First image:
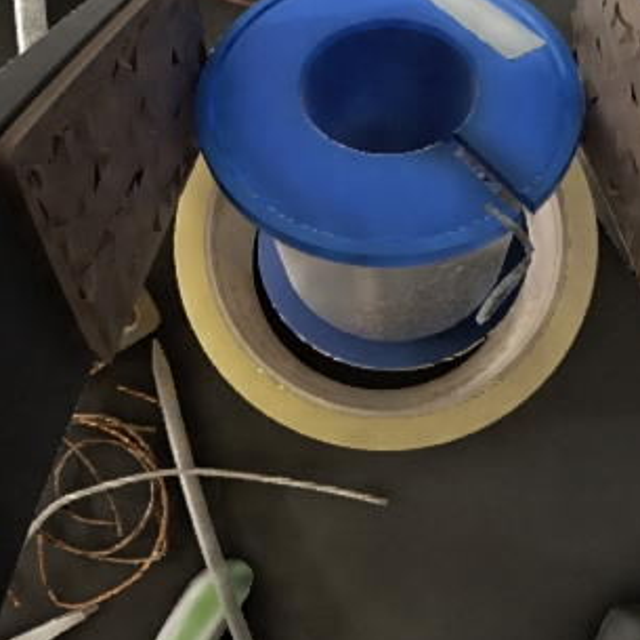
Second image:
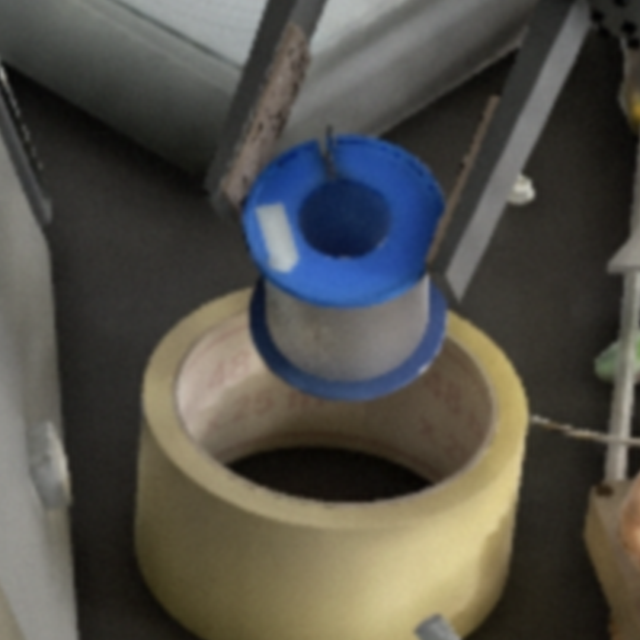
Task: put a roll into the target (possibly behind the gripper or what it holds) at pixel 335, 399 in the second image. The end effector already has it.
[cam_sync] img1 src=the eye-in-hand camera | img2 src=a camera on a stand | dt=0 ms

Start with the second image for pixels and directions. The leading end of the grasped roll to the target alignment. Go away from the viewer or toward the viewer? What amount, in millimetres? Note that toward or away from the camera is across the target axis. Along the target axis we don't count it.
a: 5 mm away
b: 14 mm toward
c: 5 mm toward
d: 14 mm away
c
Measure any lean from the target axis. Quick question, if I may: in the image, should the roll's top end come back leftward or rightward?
It should come back 4° rightward.
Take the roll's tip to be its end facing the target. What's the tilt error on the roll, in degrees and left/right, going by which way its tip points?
4° right
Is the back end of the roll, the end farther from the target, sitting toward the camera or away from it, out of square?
Toward the camera
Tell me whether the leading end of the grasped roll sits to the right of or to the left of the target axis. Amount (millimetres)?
1 mm right
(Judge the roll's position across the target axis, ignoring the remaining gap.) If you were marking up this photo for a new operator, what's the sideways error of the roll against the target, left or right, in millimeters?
Right, 1 mm
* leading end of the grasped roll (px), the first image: (393, 241)
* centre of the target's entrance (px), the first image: (387, 232)
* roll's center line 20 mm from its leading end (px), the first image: (392, 183)
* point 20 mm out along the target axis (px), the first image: (389, 216)
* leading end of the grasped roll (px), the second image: (347, 317)
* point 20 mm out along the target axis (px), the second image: (341, 338)
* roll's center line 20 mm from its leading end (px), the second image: (346, 273)
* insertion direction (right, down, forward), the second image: [-0.09, 0.75, 0.66]
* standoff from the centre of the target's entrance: 23 mm
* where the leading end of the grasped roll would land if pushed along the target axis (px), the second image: (340, 387)
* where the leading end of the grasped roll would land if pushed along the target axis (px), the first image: (390, 255)
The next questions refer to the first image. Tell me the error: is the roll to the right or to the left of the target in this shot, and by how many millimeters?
To the right, 1 millimeter
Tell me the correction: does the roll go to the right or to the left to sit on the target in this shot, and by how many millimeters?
To the left, 1 millimeter
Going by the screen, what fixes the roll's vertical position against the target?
Bring it higher
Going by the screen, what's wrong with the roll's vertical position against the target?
It's low
